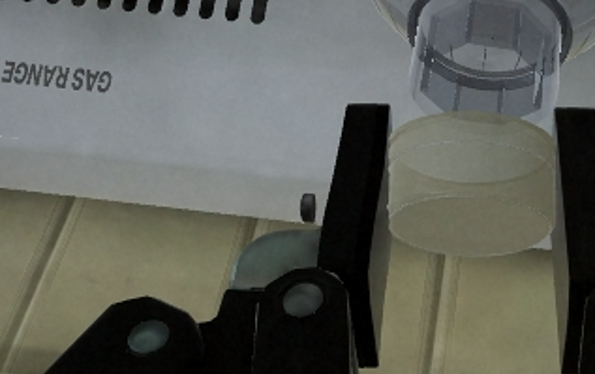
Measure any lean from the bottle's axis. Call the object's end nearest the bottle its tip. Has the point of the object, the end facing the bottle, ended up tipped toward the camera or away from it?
Toward the camera
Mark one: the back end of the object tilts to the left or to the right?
right
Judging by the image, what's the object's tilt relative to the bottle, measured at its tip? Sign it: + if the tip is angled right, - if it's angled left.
-5.0°
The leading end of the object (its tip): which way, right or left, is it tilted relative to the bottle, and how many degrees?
Left, 5.0°
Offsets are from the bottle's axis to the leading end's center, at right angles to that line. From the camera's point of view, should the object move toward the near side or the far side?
Toward the near side.
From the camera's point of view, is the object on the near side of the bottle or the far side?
The far side.
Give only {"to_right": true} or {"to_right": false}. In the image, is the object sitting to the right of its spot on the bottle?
{"to_right": false}
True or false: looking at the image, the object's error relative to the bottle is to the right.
False
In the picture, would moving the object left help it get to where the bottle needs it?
No
